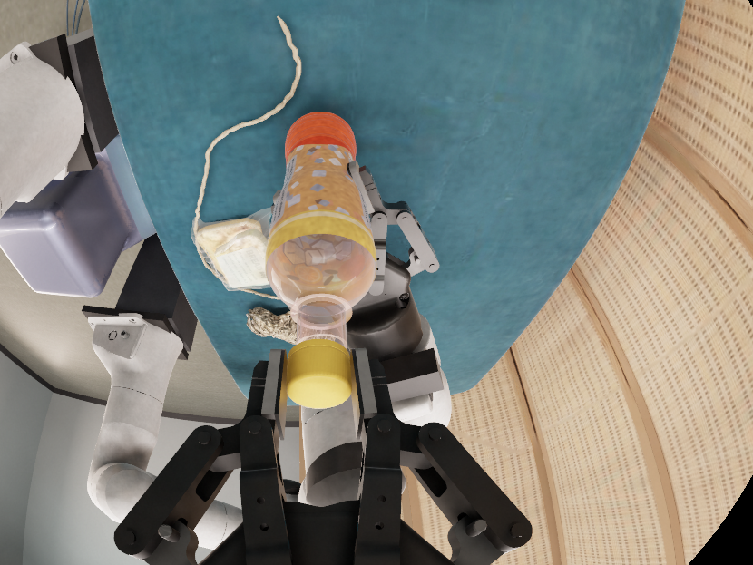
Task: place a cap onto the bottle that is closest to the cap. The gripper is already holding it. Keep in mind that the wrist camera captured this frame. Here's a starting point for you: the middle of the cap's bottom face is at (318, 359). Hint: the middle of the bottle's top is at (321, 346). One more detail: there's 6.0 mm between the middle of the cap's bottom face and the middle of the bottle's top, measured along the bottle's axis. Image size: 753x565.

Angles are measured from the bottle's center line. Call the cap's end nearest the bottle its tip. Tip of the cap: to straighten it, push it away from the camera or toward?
Toward
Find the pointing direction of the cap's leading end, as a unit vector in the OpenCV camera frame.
[-0.03, -0.50, 0.86]
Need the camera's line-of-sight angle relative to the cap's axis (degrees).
50.6 deg
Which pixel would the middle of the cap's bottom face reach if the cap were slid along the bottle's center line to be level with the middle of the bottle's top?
(318, 349)
